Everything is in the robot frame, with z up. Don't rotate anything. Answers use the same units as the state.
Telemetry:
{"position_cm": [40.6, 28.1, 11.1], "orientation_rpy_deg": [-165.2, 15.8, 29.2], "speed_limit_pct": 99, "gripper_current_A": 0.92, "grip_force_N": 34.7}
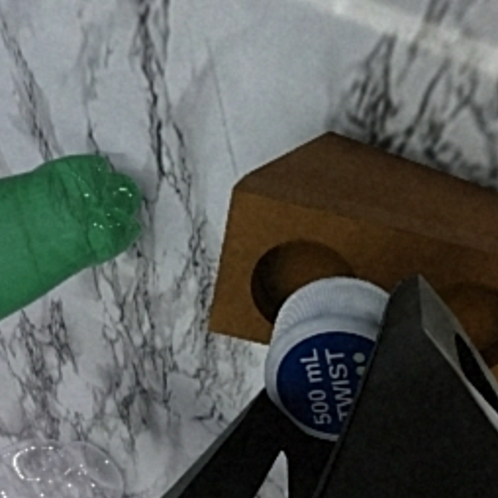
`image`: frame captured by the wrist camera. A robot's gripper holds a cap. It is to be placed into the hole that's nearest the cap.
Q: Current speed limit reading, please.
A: 99%
